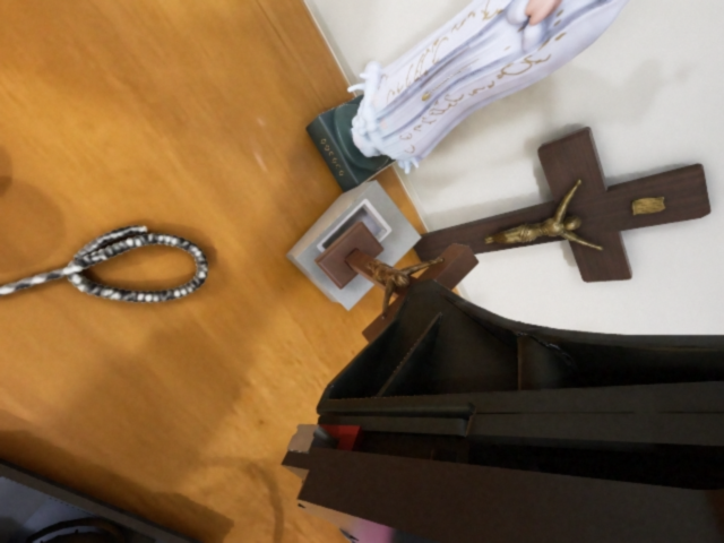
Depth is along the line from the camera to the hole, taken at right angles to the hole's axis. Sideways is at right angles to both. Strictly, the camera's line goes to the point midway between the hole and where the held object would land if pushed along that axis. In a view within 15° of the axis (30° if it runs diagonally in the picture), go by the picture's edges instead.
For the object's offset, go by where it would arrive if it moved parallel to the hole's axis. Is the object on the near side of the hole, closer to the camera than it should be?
Yes

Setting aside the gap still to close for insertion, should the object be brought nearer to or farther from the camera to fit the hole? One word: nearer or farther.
farther

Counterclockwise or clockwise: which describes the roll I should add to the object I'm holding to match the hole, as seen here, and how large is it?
Counterclockwise, 2°.

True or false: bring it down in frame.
False

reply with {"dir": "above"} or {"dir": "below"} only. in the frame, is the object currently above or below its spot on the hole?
{"dir": "below"}

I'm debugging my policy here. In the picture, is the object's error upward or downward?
Downward
